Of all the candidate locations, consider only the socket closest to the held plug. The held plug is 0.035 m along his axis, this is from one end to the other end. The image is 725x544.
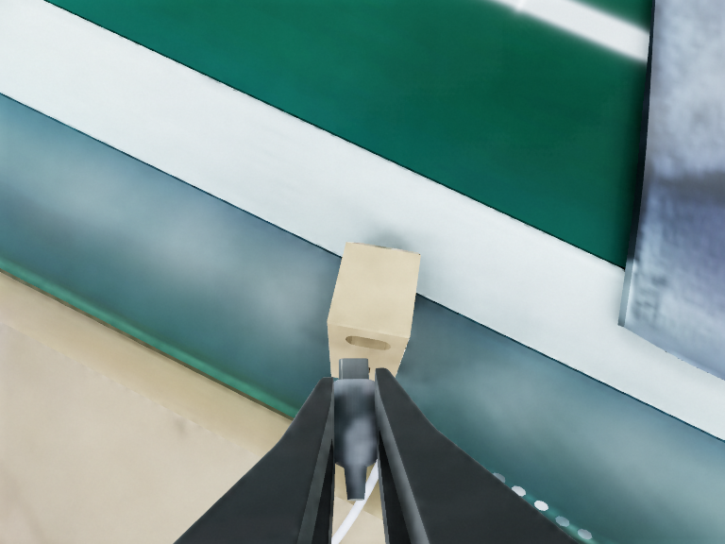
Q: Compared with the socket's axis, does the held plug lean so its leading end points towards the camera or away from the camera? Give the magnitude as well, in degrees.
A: away, 5°
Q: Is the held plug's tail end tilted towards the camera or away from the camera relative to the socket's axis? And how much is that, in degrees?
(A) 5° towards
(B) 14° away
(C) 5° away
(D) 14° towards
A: A
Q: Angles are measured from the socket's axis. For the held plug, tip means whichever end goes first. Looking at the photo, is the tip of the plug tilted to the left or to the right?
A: To the left.
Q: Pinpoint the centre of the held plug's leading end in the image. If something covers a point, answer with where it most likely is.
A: (353, 359)
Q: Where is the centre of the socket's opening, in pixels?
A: (368, 343)
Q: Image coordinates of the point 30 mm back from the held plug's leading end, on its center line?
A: (355, 478)
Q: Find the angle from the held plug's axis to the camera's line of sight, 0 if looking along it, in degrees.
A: 67°
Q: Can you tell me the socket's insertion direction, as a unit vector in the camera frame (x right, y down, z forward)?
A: [0.18, -0.85, 0.49]
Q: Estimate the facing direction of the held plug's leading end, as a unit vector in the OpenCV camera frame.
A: [-0.03, -0.83, 0.56]
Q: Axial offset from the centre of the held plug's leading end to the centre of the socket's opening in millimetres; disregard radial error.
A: 5.7 mm
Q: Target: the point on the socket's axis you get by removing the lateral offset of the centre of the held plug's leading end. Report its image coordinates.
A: (364, 362)
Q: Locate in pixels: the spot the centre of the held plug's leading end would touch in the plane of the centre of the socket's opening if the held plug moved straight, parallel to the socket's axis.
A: (357, 340)
